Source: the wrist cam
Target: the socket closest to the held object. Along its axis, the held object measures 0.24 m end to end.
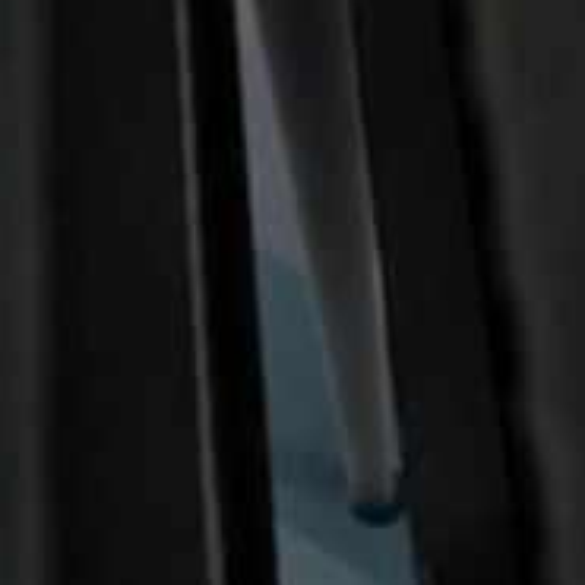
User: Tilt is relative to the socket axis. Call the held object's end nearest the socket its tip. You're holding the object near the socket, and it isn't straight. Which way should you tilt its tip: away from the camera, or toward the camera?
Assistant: toward
